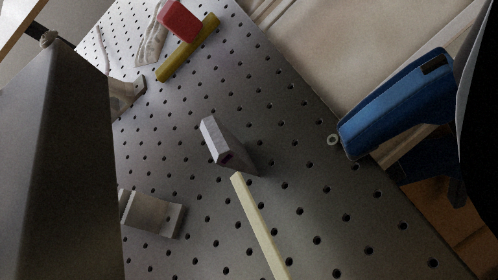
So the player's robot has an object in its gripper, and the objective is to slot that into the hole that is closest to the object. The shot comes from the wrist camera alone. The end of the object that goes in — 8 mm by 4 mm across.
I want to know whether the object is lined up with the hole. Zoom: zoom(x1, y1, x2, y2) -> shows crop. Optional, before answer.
zoom(180, 110, 280, 210)
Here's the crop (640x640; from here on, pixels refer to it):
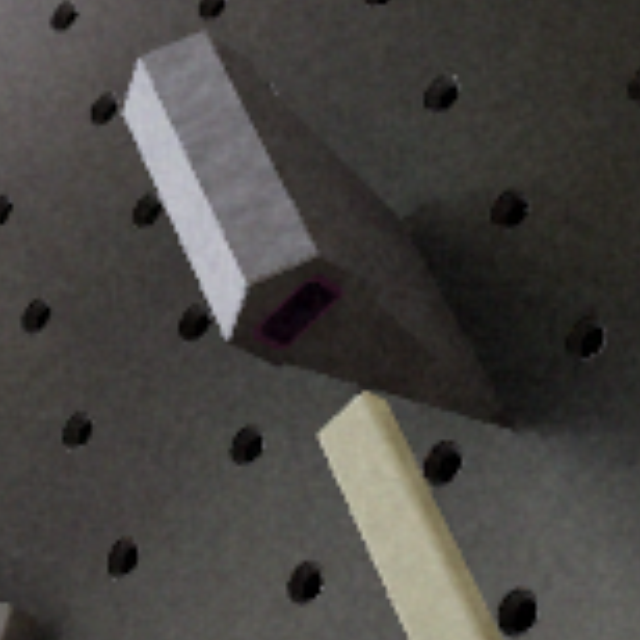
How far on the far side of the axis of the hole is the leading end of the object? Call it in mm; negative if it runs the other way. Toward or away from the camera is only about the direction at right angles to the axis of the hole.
-5.2
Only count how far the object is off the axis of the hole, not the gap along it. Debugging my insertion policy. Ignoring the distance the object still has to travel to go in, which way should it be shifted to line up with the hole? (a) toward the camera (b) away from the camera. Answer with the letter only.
b
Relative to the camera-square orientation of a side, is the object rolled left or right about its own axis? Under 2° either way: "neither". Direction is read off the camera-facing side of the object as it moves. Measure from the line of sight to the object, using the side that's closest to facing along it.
Left
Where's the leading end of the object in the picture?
(350, 415)
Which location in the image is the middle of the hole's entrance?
(297, 312)
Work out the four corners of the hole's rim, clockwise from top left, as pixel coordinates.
(256, 331), (311, 278), (339, 294), (285, 346)
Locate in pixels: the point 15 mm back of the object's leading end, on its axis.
(398, 517)
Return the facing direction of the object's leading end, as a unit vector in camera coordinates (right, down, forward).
[-0.35, -0.63, 0.69]
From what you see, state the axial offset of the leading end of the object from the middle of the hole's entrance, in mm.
21.2
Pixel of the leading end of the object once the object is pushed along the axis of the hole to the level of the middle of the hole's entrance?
(286, 284)
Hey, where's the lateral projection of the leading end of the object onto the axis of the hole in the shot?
(361, 443)
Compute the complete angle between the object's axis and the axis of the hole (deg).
1
